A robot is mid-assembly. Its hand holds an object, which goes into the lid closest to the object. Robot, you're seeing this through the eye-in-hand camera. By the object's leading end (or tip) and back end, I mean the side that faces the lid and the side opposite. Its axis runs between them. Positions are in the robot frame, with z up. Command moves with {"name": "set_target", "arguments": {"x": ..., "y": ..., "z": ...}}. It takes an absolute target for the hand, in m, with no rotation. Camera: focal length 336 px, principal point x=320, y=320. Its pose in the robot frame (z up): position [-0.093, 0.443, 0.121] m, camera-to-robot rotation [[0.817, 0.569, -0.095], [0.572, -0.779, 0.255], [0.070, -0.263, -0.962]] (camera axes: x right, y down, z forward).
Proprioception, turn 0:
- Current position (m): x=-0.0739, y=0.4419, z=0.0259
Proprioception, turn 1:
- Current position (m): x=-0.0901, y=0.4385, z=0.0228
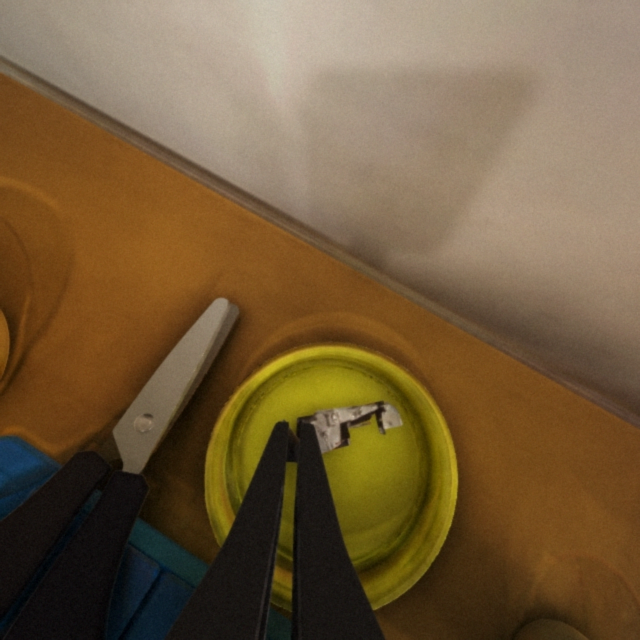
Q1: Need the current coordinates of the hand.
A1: x=-0.0901, y=0.4385, z=0.0228
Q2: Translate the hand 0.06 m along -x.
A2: {"name": "set_target", "arguments": {"x": -0.1501, "y": 0.4385, "z": 0.0228}}
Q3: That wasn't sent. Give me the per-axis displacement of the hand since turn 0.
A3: x=-0.0162, y=-0.0034, z=-0.0031
